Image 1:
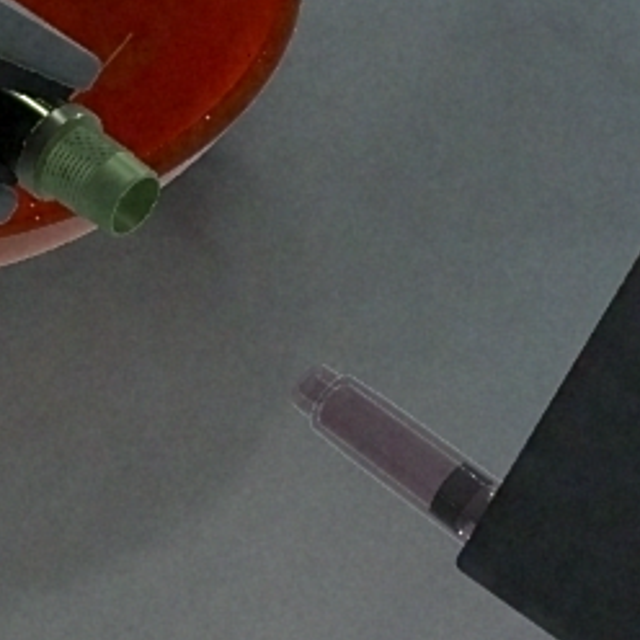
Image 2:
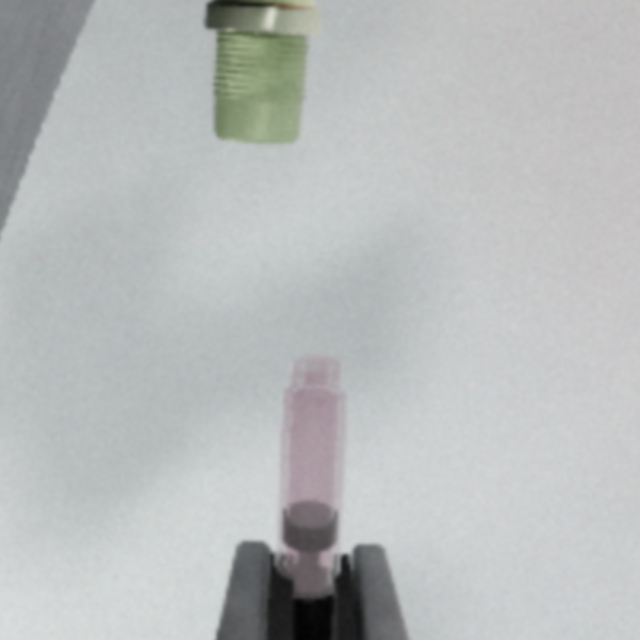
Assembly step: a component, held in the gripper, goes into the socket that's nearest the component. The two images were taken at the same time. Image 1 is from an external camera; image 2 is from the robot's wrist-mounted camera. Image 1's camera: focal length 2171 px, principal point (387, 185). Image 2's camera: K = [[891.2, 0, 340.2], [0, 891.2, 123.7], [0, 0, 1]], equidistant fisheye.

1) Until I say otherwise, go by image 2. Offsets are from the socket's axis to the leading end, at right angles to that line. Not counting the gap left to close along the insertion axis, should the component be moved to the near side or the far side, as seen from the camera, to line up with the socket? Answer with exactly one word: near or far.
near
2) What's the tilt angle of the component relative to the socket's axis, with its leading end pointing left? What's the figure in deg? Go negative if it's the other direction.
1
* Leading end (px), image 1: (306, 383)
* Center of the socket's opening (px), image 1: (135, 205)
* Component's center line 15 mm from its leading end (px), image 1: (414, 462)
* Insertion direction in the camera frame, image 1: [-0.77, -0.51, 0.38]
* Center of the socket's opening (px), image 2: (256, 138)
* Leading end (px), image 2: (316, 363)
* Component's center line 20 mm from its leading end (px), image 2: (310, 516)
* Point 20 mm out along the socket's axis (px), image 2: (247, 333)
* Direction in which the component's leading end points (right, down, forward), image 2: [0.05, -0.99, -0.12]
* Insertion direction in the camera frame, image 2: [0.06, -0.99, -0.11]
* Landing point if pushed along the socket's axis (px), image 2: (331, 135)
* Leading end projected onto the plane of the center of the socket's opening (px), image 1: (137, 260)
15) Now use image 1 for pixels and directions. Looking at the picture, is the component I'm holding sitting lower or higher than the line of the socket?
lower
